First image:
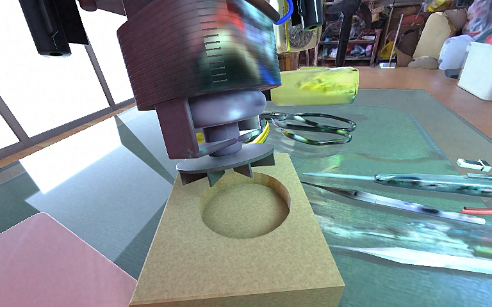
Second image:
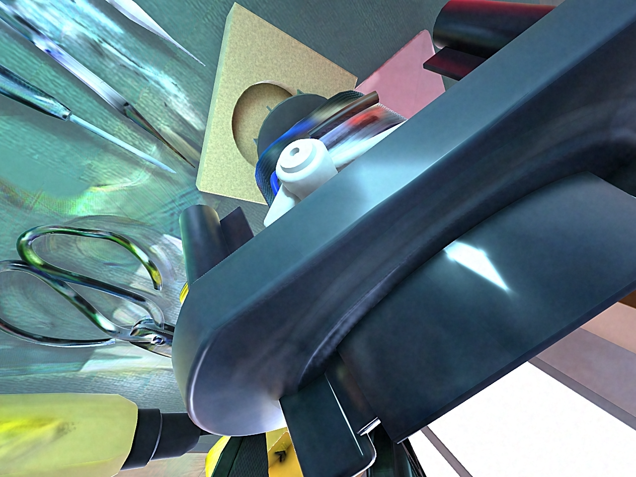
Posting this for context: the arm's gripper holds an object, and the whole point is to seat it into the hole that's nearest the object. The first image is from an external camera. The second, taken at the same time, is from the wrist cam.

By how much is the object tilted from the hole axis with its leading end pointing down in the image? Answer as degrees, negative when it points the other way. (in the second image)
-22
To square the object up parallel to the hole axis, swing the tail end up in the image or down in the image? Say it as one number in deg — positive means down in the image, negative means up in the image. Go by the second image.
-22
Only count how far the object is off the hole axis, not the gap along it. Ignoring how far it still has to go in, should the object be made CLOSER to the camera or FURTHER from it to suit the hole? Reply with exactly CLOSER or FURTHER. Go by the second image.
CLOSER
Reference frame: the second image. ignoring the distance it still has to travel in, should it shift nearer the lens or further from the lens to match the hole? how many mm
nearer the lens, 7 mm
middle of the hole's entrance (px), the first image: (244, 199)
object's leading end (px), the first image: (228, 168)
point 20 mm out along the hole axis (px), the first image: (242, 177)
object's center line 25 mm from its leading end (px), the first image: (221, 132)
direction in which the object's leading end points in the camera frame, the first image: [0.18, 0.96, 0.19]
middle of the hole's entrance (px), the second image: (276, 129)
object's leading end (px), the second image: (298, 140)
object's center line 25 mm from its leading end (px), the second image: (313, 155)
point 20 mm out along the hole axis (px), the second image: (285, 129)
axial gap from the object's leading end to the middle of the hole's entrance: 26 mm
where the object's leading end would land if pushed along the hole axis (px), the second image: (285, 139)
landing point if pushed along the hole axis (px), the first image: (232, 196)
